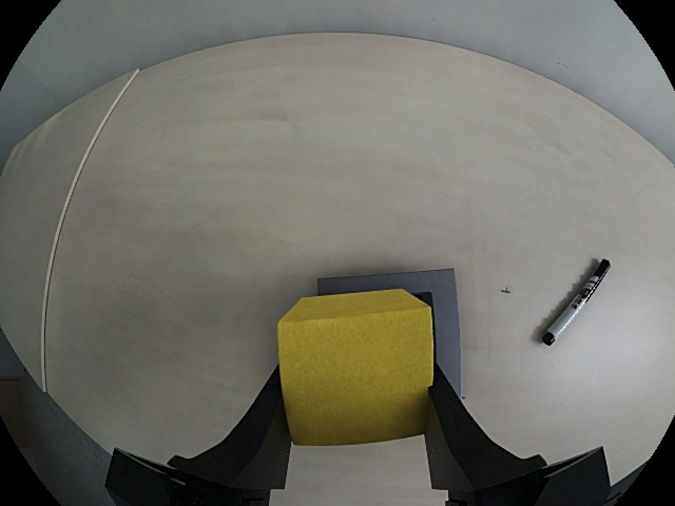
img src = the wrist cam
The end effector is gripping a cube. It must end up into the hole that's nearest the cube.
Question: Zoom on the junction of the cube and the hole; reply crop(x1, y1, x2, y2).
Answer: crop(260, 250, 500, 490)
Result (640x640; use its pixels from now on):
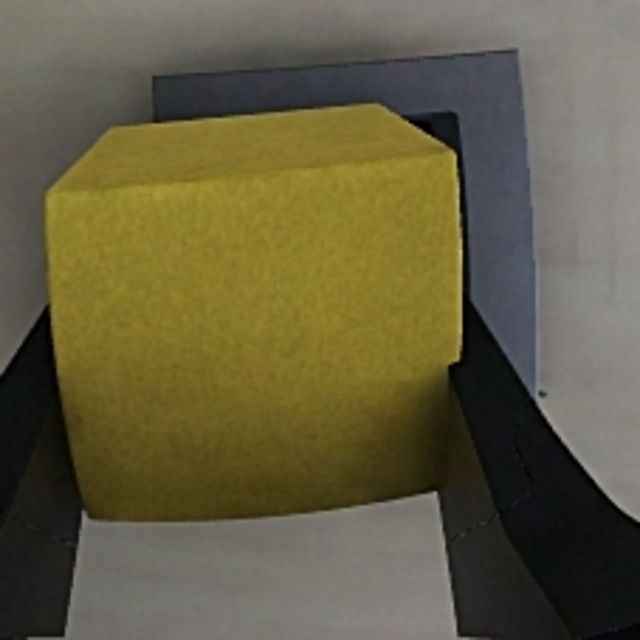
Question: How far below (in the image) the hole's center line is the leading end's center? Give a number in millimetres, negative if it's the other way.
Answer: -2.8
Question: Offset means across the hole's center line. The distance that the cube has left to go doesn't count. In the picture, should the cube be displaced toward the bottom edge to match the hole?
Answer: Yes
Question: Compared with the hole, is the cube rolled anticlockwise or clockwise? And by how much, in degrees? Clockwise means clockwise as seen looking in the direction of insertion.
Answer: 2° anticlockwise
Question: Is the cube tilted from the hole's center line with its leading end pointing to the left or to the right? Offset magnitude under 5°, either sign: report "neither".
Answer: neither
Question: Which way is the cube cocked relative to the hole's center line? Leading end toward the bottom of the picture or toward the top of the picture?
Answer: Up
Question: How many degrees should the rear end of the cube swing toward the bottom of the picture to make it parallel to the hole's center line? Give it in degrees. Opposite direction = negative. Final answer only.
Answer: -13
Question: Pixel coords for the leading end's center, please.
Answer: (253, 245)
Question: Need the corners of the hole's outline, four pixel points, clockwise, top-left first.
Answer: (211, 129), (458, 109), (472, 346), (225, 371)
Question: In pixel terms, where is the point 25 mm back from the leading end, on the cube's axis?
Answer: (256, 287)
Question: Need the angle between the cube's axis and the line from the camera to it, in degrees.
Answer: 19
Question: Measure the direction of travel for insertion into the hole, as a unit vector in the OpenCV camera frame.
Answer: [0.07, 0.23, 0.97]
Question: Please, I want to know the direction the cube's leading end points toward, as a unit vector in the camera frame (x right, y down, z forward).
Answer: [0.04, 0.01, 1.00]
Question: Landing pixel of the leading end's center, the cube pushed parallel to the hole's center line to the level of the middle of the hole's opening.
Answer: (253, 235)
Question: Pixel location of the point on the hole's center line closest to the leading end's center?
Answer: (360, 254)
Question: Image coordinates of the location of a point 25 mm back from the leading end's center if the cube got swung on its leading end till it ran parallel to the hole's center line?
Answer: (254, 259)
